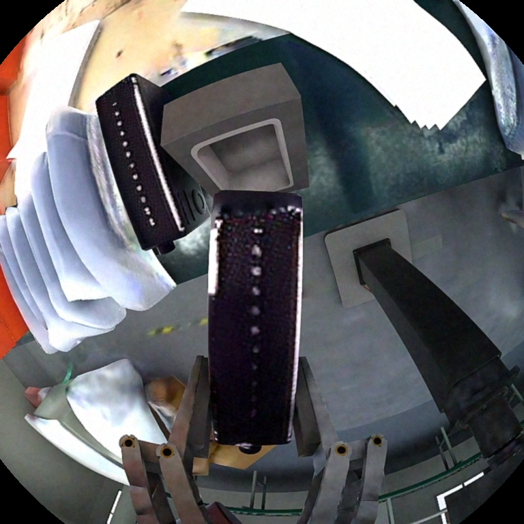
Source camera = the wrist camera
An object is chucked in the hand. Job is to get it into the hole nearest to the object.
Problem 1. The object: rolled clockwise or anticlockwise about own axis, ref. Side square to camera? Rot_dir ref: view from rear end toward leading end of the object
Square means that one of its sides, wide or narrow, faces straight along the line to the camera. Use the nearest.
clockwise

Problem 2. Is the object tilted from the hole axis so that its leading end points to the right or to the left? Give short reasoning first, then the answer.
Leading end at (255, 209)
50 mm back along its center line: (252, 284)
If it were straight, that would be at (271, 282)
The difference has a component of 18.8 px to the left
At about 1.6 px/mm, that's 18.8 / 1.6 = 11.8 mm
Its rear end leans asin(11.8 / 50) = 14° that way, so its leading end points to the right
Answer: right

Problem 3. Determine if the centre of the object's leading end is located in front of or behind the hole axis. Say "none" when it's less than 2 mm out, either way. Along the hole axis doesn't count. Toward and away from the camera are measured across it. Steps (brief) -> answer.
Leading end at (255, 209), hole at (250, 169)
Gap along the axis ≈ 26.4 mm
Pushed straight in, it lands at (248, 177)
Its miss has a component of 7.3 px away from the viewer
Scale that way ≈ 0.8 px/mm
Offset = 7.3 / 0.8 = 9.1 mm
Answer: behind

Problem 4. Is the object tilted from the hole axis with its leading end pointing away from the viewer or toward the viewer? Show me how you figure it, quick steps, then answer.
If it were straight, the object would be seen about 64° from end-on
It's seen about 73° from end-on
Its rear end leans 73 - 64 = 9° away from the viewer, so its leading end points toward the viewer
Answer: toward

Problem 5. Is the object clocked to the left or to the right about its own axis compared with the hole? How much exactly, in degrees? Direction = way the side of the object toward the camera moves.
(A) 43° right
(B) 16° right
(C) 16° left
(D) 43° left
B

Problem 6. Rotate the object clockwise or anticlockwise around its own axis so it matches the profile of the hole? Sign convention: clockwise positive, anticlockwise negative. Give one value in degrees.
-16

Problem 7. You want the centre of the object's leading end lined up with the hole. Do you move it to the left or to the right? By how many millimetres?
right, 2.5 mm

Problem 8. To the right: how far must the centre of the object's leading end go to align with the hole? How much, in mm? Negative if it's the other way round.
2.5
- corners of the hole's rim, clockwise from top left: (192, 150), (276, 122), (290, 184), (233, 201)
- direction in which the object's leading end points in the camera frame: [0.03, -1.00, 0.06]
